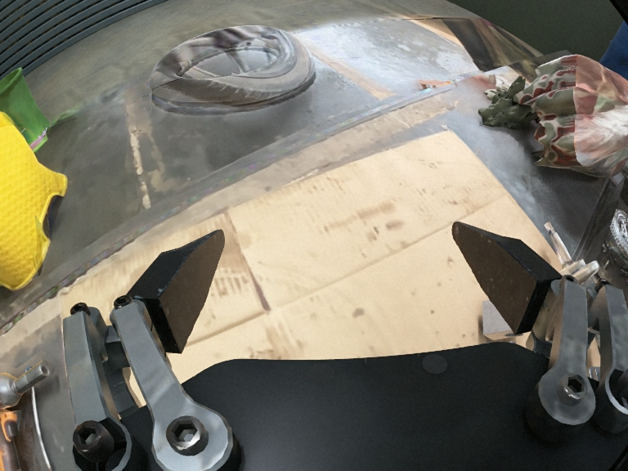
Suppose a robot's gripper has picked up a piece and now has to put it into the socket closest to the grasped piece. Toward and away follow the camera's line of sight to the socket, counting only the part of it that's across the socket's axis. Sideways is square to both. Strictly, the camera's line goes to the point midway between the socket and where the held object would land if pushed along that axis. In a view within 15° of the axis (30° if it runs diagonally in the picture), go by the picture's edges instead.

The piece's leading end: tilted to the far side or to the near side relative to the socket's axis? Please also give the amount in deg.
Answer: Far side, 1°
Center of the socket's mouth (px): (511, 334)
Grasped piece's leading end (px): (512, 341)
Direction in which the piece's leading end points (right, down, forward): [0.18, -0.85, 0.50]
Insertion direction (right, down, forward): [0.17, -0.86, 0.49]
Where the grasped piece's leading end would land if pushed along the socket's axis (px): (512, 334)
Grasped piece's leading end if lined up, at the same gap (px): (511, 341)
